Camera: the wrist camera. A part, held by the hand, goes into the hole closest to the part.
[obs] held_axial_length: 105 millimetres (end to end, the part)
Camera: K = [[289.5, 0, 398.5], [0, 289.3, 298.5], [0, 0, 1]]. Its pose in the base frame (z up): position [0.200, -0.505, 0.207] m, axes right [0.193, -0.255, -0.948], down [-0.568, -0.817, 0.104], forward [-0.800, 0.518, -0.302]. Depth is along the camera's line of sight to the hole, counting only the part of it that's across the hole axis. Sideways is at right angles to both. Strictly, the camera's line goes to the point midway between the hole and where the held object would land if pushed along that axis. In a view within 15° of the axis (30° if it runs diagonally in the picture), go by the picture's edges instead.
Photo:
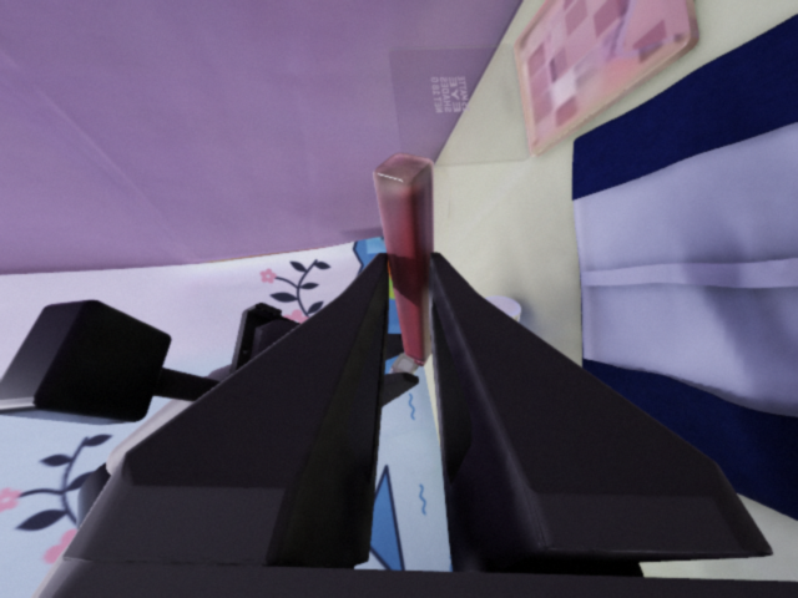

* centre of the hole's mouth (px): [405, 365]
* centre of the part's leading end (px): [420, 360]
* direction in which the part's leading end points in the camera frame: [0.10, 0.62, 0.78]
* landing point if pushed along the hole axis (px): [419, 362]

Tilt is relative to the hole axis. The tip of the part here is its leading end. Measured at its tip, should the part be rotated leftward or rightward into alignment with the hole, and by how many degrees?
Leftward, 16°

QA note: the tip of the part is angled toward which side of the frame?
Right

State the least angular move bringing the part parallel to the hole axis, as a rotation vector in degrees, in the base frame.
[1, 12, -10]

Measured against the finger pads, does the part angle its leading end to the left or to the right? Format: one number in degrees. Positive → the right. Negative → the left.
4

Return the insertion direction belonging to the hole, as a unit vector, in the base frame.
[-1.00, 0.05, -0.06]

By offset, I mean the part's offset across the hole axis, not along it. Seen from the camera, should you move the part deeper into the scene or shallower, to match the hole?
Shallower

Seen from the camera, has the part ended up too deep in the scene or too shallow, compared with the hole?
Too deep

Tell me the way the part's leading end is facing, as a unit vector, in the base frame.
[-0.96, -0.12, -0.27]
